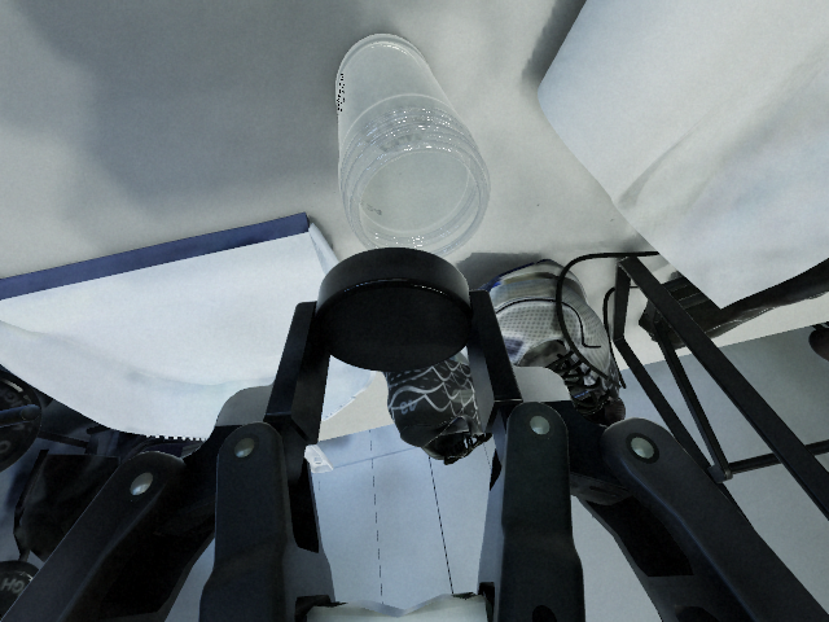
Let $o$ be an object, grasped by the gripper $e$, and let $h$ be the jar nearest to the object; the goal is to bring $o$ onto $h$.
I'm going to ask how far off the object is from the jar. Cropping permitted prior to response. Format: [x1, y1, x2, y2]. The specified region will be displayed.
[250, 0, 640, 390]
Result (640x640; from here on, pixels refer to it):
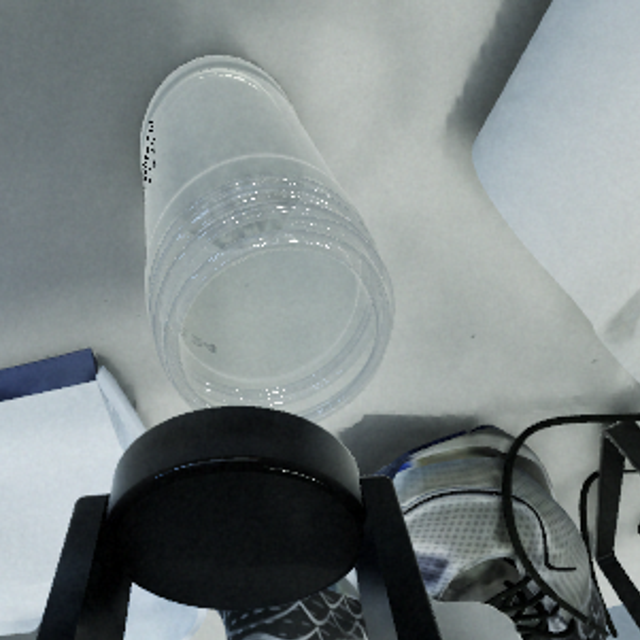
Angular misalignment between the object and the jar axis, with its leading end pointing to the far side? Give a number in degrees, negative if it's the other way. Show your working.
If it were straight, the object would be seen about 51° from end-on
It's seen about 51° from end-on
Its tail end leans 51 - 51 = 0°
Answer: 0
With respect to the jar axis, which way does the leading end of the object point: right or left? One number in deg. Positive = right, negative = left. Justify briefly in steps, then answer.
Leading end at (238, 499)
10 mm back along its center line: (239, 538)
If it were straight, that would be at (245, 538)
The difference has a component of 5.9 px left
At about 5.16 px/mm, that's 5.9 / 5.16 = 1.1 mm
Its tail end leans asin(1.1 / 10) = 6° that way, so its leading end points right
Answer: +6
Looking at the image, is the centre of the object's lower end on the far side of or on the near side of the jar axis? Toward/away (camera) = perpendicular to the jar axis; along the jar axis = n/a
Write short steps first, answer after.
Leading end at (238, 499), jar at (280, 352)
Gap along the axis ≈ 13.3 mm
Pushed straight on, it lands at (230, 452)
Its miss has a component of 86.1 px to the far side
Scale that way ≈ 3.77 px/mm
Offset = 86.1 / 3.77 = 22.8 mm
Answer: far side
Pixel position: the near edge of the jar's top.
(262, 234)
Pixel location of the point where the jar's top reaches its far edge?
(292, 435)
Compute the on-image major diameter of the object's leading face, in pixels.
247 px
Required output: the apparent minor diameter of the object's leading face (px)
159 px
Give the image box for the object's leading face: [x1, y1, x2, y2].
[113, 404, 360, 564]
